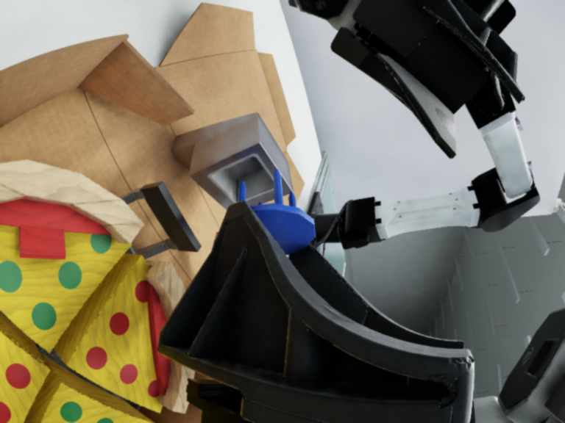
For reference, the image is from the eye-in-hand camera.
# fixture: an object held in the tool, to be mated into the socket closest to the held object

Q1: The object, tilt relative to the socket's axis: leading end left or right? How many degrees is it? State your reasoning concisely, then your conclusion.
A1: Leading end at x=267, y=187
30 mm back along its center line: x=269, y=225
If it were straight, that would be at x=271, y=225
The difference has a component of 2.6 px left
At about 1.7 px/mm, that's 2.6 / 1.7 = 1.5 mm
Its tail end leans asin(1.5 / 30) = 3° that way, so its leading end points right
Final answer: 3 degrees right

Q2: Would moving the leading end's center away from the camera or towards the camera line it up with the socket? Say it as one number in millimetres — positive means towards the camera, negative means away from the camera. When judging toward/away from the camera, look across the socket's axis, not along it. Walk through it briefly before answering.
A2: Leading end at x=267, y=187, socket at x=244, y=181
Gap along the axis ≈ 5.0 mm
Pushed straight in, it lands at x=267, y=181
Its miss has a component of 2.0 px away from the camera
Scale that way ≈ 1.02 px/mm
Offset = 2.0 / 1.02 = 2.0 mm
Final answer: 2.0

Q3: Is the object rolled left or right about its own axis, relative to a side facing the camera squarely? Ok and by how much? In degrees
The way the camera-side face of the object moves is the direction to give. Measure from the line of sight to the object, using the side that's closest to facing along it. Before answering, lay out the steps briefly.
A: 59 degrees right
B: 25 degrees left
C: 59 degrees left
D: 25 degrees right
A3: Across its leading end, its midline runs from x=250, y=193 to x=286, y=181
Square to the camera, that would run from x=247, y=188 to x=287, y=186
So it's rolled about 25° left
Final answer: B

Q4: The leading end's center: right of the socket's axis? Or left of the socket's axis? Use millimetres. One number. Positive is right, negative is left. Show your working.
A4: Leading end at x=267, y=187, socket at x=244, y=181
Gap along the axis ≈ 5.0 mm
Pushed straight in, it lands at x=267, y=181
Its miss has a component of 22.2 px right
Scale that way ≈ 1.49 px/mm
Offset = 22.2 / 1.49 = 14.9 mm
Final answer: 14.9
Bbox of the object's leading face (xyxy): [239, 167, 293, 204]
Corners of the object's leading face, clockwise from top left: x=239, y=181, x=277, y=167, x=293, y=192, x=259, y=204
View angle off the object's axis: 48 degrees
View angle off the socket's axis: 47 degrees
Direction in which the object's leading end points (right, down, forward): [-0.06, -0.81, 0.59]
